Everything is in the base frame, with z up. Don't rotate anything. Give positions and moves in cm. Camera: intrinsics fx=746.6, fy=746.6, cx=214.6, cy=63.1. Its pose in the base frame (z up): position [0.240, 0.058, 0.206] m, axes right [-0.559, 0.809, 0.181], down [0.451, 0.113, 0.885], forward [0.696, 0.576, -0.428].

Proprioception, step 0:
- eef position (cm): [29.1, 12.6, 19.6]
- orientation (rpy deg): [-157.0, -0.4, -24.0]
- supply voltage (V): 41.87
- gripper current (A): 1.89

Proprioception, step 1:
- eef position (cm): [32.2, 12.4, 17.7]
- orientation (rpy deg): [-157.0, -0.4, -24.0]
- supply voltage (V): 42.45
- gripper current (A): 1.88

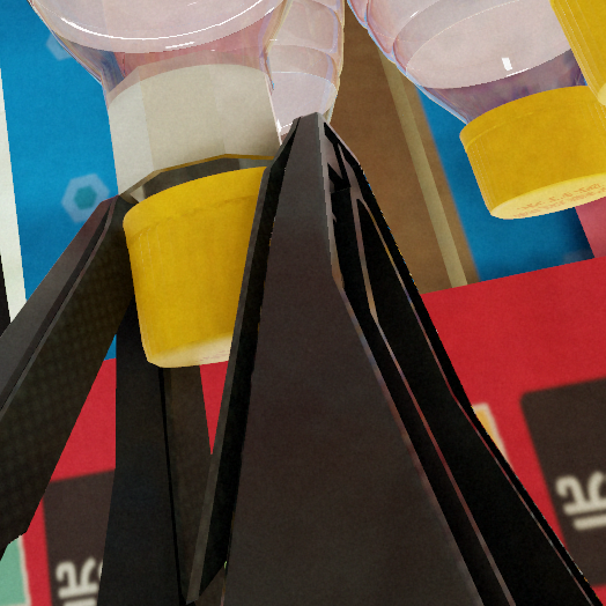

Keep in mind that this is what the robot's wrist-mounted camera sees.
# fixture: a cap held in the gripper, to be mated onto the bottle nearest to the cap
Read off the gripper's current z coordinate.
17.7 cm

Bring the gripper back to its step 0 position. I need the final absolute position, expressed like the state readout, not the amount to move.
[29.1, 12.6, 19.6]

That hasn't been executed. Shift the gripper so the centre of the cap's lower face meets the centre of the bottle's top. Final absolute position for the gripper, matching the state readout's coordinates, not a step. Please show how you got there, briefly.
Now at [32.2, 12.4, 17.7]
Move by [0.4, -0.1, -0.4]
x: 32.2 + 0.4 = 32.6
y: 12.4 - 0.1 = 12.3
z: 17.7 - 0.4 = 17.3
Answer: [32.6, 12.3, 17.3]
